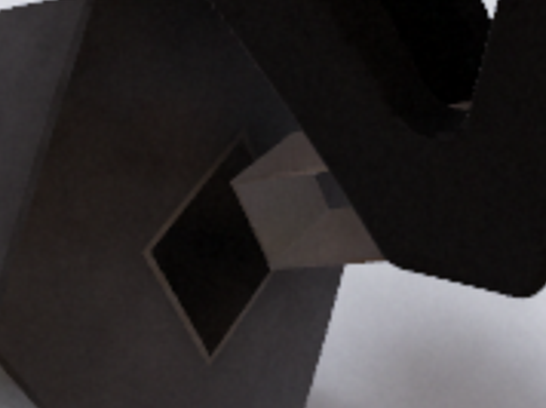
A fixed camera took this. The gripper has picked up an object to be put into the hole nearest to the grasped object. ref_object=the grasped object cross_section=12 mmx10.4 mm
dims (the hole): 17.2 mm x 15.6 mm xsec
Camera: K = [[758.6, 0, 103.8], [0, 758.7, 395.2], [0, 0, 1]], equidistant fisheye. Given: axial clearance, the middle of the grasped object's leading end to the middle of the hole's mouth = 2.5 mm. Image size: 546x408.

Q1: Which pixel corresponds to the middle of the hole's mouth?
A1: x=226, y=247
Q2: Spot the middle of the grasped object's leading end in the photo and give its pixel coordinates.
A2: x=281, y=199
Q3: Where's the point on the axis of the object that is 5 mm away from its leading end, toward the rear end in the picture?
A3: x=317, y=193
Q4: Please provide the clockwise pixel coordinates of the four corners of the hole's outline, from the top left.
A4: x=242, y=137, x=287, y=245, x=210, y=356, x=150, y=251
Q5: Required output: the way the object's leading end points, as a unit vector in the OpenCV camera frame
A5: [-0.57, -0.07, 0.82]
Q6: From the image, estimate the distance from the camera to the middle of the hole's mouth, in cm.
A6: 7.9 cm
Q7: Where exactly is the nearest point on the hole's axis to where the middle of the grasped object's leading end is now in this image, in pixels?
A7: x=245, y=251
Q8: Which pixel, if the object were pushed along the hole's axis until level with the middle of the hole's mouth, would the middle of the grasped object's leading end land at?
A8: x=262, y=196
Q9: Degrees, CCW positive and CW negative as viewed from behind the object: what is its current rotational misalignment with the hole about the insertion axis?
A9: -13°
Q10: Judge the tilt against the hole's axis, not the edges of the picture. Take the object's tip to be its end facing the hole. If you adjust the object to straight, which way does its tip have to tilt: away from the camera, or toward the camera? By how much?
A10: Toward the camera, 9 degrees
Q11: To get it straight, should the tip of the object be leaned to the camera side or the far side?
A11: Lean it 9° to the camera side.
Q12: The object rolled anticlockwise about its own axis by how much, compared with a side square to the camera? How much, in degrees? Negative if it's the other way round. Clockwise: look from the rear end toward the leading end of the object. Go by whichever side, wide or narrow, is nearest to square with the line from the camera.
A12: 22
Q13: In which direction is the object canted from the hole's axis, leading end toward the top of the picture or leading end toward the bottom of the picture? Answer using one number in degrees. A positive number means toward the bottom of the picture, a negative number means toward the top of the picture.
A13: 12
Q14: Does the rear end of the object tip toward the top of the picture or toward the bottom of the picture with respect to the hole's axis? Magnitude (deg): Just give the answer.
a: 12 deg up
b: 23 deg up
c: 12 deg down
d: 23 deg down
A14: a
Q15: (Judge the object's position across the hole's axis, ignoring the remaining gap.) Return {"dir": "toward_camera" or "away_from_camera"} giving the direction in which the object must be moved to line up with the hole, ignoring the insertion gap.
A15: {"dir": "toward_camera"}
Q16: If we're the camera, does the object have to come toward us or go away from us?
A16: toward us
